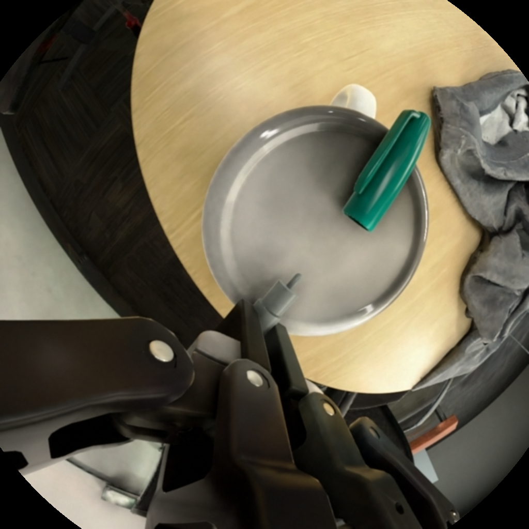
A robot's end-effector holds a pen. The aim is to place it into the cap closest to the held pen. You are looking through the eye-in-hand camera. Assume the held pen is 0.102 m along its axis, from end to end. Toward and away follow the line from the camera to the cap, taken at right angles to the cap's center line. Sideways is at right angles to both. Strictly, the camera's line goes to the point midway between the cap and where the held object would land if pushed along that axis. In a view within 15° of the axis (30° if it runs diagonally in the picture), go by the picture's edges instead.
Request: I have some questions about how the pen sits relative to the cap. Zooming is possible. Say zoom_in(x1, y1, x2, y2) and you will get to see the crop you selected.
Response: zoom_in(230, 160, 410, 340)
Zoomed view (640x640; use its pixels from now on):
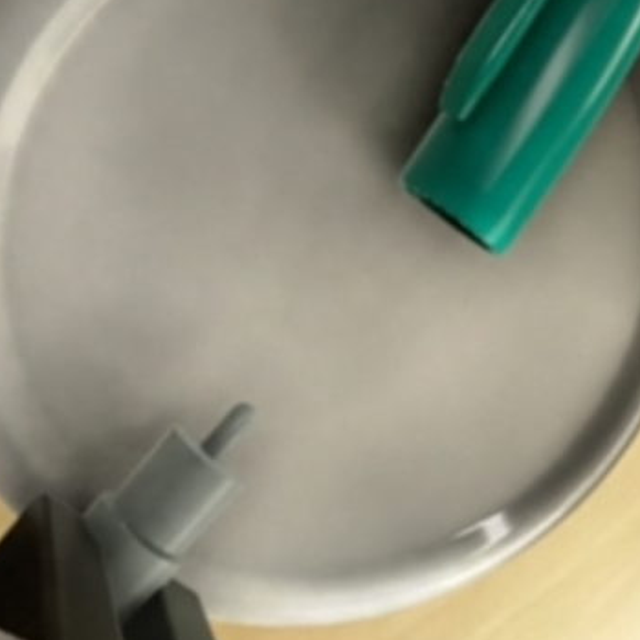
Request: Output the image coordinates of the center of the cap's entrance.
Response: [449, 219]
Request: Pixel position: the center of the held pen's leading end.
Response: [252, 405]
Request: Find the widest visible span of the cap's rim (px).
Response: 113 px
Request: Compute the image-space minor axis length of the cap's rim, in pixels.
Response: 9 px
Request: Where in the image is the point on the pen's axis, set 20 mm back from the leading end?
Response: [126, 549]
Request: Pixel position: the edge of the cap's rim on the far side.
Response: [445, 221]
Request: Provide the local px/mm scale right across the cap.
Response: 10.5
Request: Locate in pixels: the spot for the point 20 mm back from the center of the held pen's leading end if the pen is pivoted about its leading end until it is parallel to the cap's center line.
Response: [143, 546]
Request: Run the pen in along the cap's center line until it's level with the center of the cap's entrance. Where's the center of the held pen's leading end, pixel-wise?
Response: [409, 189]
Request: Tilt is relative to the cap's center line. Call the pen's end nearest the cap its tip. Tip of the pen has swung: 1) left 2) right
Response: 2
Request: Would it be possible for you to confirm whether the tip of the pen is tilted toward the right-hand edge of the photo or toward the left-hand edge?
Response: It is tilted toward the right-hand edge.
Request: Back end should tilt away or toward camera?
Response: away
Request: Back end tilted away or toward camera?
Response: toward
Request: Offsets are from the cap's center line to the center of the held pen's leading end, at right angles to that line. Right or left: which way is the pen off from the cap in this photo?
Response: It's off to the left.
